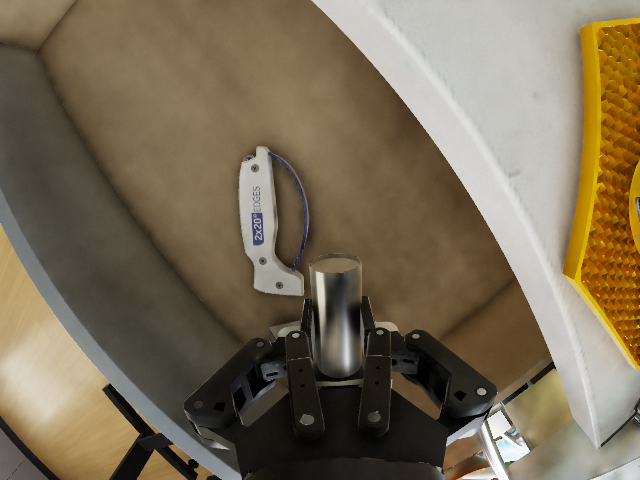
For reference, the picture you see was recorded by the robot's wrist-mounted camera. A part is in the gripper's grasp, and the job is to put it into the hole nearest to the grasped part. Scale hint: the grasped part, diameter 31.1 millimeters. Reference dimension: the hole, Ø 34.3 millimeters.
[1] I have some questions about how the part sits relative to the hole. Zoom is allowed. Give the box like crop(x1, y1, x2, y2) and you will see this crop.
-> crop(250, 240, 430, 420)
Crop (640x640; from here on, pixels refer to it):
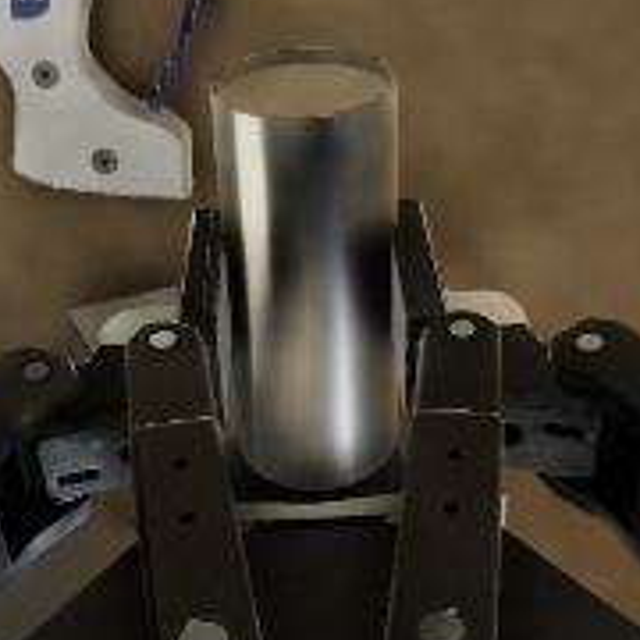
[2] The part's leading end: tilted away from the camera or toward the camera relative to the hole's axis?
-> away
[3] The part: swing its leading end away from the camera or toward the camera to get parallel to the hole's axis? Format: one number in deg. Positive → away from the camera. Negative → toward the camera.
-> -5
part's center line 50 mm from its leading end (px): [309, 223]
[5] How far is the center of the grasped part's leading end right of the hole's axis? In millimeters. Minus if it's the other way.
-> 3
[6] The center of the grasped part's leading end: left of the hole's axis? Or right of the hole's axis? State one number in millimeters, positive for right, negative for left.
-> 3
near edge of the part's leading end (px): [320, 490]
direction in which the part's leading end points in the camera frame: [0.06, 0.95, 0.31]
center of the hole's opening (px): [306, 469]
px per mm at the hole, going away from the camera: 2.9
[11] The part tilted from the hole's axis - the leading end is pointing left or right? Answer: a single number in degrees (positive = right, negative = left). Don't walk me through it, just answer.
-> 0
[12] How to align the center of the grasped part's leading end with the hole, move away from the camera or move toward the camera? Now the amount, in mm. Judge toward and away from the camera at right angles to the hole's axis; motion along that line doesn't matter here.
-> toward, 2 mm
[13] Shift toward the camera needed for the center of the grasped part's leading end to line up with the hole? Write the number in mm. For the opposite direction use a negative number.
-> 2
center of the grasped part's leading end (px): [317, 438]
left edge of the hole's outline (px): [220, 472]
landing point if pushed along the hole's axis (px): [318, 463]
